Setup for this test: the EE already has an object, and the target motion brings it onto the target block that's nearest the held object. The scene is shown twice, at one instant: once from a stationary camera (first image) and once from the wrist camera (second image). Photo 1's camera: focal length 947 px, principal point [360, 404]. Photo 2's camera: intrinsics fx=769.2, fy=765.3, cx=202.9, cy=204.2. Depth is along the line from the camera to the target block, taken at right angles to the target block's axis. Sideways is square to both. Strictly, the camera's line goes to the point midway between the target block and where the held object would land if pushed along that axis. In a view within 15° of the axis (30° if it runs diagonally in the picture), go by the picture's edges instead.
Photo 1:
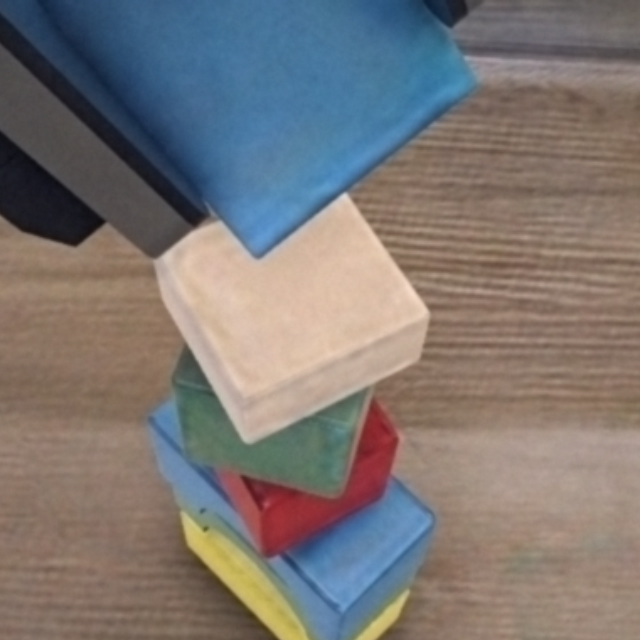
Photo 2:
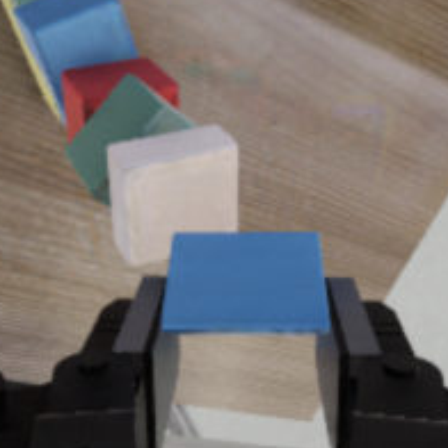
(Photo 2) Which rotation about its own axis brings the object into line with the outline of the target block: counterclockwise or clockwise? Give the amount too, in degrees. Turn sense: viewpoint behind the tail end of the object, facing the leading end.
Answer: 2° clockwise
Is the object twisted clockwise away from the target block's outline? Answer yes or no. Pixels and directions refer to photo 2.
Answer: No
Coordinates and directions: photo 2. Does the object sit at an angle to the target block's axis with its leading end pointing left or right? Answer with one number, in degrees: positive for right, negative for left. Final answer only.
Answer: 24
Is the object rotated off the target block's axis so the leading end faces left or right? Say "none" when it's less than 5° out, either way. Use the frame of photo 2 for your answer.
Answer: right
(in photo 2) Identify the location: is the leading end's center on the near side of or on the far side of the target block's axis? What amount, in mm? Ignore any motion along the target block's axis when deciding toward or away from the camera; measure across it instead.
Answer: 0 mm
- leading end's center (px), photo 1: [295, 84]
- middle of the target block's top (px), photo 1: [291, 277]
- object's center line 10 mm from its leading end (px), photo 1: [261, 35]
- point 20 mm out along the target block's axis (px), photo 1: [293, 184]
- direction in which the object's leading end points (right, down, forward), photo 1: [0.26, 0.16, 0.95]
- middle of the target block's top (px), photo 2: [184, 207]
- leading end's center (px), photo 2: [247, 282]
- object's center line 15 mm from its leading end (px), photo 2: [246, 331]
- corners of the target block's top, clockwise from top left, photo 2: [121, 168], [240, 144], [240, 243], [130, 270]
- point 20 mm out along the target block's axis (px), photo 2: [216, 246]
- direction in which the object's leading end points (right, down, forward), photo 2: [0.06, -0.56, 0.83]
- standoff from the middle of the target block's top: 36 mm
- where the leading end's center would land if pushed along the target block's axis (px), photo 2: [184, 206]
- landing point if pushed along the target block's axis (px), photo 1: [291, 276]
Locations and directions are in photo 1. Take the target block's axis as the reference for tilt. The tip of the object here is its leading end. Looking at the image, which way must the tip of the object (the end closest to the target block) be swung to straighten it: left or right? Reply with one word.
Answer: left
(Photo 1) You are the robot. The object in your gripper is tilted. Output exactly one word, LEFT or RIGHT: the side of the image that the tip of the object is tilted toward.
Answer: RIGHT
